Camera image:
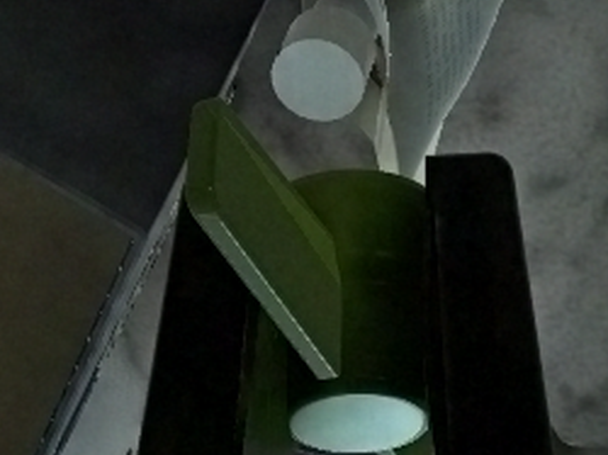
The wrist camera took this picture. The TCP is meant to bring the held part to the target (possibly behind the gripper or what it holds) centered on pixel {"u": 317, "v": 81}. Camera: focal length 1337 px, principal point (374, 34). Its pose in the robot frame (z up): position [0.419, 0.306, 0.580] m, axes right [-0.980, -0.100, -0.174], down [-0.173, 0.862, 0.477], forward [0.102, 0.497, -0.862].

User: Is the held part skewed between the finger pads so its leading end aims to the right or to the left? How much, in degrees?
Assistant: 0°

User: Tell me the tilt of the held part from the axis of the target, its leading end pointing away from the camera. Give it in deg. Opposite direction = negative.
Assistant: -17

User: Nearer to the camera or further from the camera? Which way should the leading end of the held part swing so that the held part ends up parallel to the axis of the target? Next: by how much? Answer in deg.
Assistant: 17° further

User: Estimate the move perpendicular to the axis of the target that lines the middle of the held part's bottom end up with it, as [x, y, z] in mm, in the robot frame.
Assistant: [7.4, -0.4, 0.0]

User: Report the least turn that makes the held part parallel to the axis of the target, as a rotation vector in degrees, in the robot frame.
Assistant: [19, 13, 0]

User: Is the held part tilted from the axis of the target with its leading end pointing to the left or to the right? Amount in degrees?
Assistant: 16° left

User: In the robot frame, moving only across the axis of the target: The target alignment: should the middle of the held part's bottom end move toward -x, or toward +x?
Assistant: +x

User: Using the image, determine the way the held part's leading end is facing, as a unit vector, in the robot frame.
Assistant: [0.22, -0.33, -0.92]
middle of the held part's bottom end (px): (351, 209)
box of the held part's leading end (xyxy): [256, 154, 446, 259]
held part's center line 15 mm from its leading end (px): (353, 362)
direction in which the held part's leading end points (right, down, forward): [-0.02, -0.76, 0.65]
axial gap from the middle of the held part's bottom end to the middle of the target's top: 1.96 cm
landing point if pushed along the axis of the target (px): (387, 97)
